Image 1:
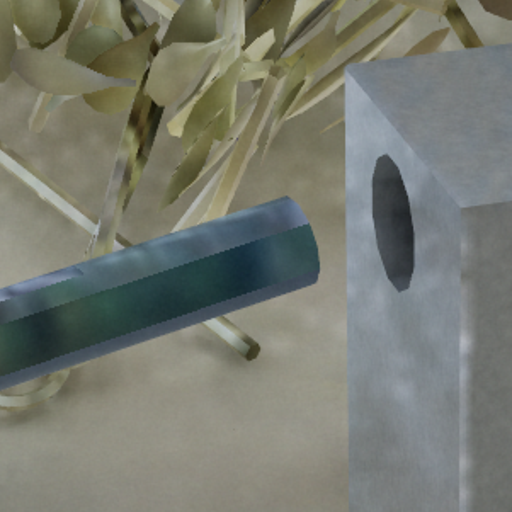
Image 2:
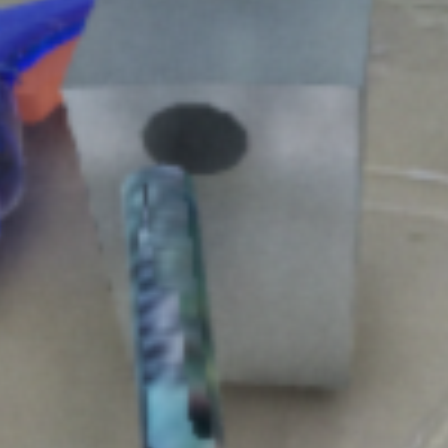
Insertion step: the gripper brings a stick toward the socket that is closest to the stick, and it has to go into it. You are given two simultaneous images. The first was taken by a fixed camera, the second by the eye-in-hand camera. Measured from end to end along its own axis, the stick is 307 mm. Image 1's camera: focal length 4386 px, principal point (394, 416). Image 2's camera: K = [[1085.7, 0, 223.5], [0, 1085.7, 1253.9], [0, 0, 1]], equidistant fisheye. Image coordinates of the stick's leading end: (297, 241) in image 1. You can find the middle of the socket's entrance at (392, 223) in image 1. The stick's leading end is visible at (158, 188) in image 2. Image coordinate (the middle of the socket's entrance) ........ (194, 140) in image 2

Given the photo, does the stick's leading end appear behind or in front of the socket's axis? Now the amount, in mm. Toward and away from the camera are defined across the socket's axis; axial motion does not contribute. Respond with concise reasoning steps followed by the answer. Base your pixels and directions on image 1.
Image 1: leading end at (297, 241), socket at (392, 223)
Image 2: leading end at (158, 188), socket at (194, 140)
Let g be the gap along the axis, d the offset away from image 1's camera, and s the offset downward in image 1
s ≈ 0.5 mm
In image 1 it looks 10.5 mm out along the axis: 0.96 g + 0.28 d = 10.5
In image 2 it looks -3.4 mm across the axis (right is positive): -0.77 d + 0.64 s = -3.4
Solving: g = 9.5 mm, d = 4.8 mm
=> behind, 4.8 mm

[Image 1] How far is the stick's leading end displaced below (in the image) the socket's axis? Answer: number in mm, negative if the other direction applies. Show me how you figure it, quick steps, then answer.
Leading end at (297, 241), socket at (392, 223)
Gap along the axis ≈ 9.5 mm
Pushed straight in, it lands at (381, 229)
Its miss has a component of 4.7 px toward the bottom of the picture
Scale that way ≈ 9.21 px/mm
Offset = 4.7 / 9.21 = 0.5 mm
=> 0.5

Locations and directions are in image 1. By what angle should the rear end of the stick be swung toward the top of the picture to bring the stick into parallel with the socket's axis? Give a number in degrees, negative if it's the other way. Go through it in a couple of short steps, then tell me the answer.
Leading end at (297, 241)
20 mm back along its center line: (132, 295)
If it were straight, that would be at (119, 265)
The difference has a component of 31.4 px toward the bottom of the picture
At about 9.34 px/mm, that's 31.4 / 9.34 = 3.4 mm
Its rear end leans asin(3.4 / 20) = 10° that way, so its leading end points toward the top of the picture
=> 10

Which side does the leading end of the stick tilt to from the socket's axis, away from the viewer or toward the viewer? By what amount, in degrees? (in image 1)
away, 7°
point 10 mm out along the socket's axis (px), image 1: (304, 235)
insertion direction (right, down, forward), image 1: [0.95, -0.14, 0.27]
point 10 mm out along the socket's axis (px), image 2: (186, 177)
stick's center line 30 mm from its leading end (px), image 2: (172, 332)
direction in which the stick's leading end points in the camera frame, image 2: [-0.08, -0.98, -0.18]
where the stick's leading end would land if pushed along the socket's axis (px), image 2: (167, 152)
